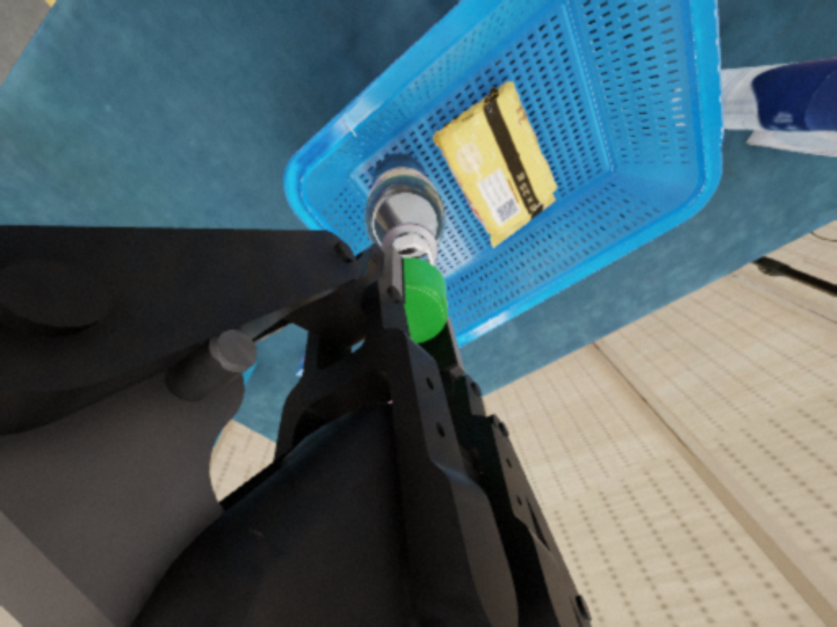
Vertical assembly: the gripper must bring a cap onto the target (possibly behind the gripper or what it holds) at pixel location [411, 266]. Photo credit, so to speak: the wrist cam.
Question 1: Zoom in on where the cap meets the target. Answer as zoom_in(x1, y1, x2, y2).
zoom_in(300, 170, 480, 350)
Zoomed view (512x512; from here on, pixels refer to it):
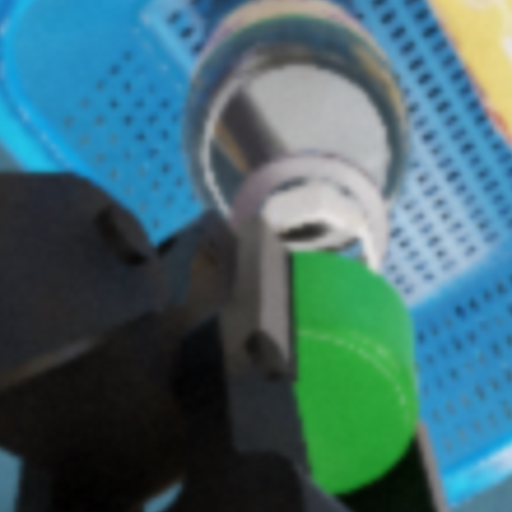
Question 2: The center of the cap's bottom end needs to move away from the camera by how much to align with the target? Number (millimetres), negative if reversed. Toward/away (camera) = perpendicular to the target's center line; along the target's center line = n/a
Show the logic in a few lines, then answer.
Leading end at [312, 341], target at [315, 275]
Gap along the axis ≈ 34.1 mm
Pushed straight on, it lands at [302, 250]
Its miss has a component of 26.1 px towards the camera
Scale that way ≈ 4.94 px/mm
Offset = 26.1 / 4.94 = 5.3 mm
=> 5.3
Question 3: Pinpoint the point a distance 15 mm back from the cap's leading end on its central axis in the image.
[306, 401]
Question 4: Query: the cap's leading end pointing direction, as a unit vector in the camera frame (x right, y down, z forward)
[0.03, -0.62, 0.78]
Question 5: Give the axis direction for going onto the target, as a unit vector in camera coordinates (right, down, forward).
[-0.08, -0.56, 0.83]
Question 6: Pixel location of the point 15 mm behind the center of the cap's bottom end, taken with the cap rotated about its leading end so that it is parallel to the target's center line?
[318, 394]
